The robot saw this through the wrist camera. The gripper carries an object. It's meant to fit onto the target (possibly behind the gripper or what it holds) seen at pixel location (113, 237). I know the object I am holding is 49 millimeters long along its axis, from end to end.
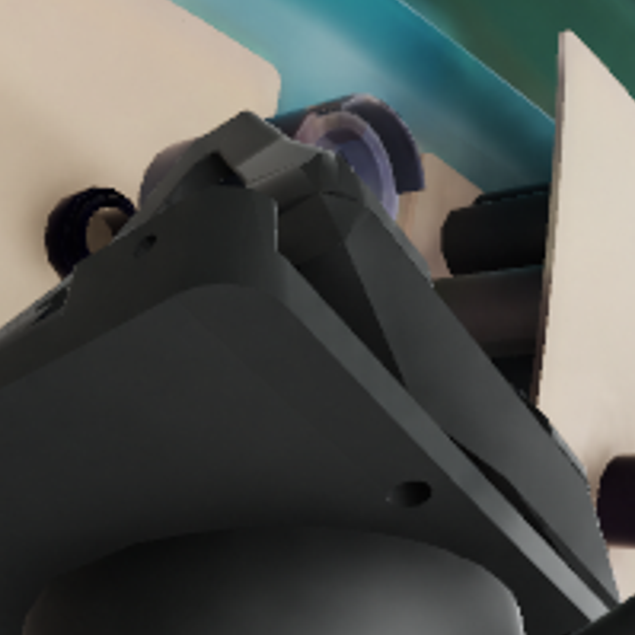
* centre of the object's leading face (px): (193, 212)
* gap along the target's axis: 26.7 mm
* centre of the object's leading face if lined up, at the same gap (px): (184, 224)
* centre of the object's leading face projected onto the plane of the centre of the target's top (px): (121, 226)

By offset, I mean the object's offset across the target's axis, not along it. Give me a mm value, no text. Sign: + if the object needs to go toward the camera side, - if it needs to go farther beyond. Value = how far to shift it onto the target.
3.0

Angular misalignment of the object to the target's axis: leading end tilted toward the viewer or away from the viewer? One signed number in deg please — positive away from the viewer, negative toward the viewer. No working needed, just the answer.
-1

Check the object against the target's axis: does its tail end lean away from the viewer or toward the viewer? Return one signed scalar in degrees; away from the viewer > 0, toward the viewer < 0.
1
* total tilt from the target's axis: 1°
